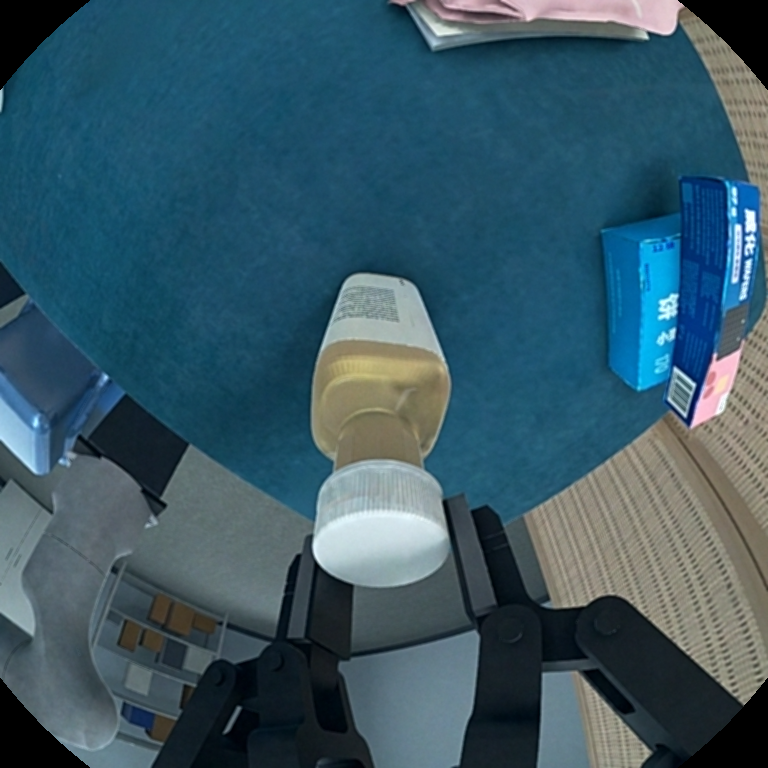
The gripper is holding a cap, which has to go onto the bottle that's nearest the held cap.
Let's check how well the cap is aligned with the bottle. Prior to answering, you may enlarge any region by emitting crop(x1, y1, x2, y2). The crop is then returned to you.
crop(290, 380, 510, 600)
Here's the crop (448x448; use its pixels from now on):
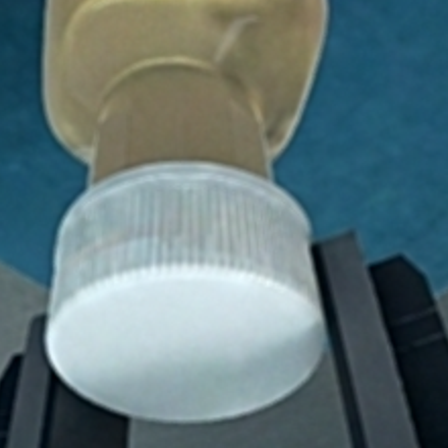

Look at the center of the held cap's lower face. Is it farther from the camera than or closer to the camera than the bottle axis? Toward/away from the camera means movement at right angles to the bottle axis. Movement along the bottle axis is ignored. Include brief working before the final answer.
Leading end at (184, 258), bottle at (181, 222)
Gap along the axis ≈ 11.9 mm
Pushed straight on, it lands at (183, 198)
Its miss has a component of 23.6 px closer to the camera
Scale that way ≈ 3.91 px/mm
Offset = 23.6 / 3.91 = 6.0 mm
Answer: closer

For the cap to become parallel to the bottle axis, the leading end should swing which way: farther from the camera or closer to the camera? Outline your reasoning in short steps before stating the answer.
Leading end at (184, 258)
10 mm back along its center line: (185, 310)
If it were straight, that would be at (186, 315)
The difference has a component of 4.2 px closer to the camera
At about 3.68 px/mm, that's 4.2 / 3.68 = 1.1 mm
Its rear end leans asin(1.1 / 10) = 6° that way, so its leading end points farther from the camera
Answer: closer

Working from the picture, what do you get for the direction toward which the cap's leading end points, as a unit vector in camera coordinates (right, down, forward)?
[-0.02, -0.44, 0.90]

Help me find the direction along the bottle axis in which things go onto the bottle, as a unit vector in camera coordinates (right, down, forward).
[-0.02, -0.54, 0.84]
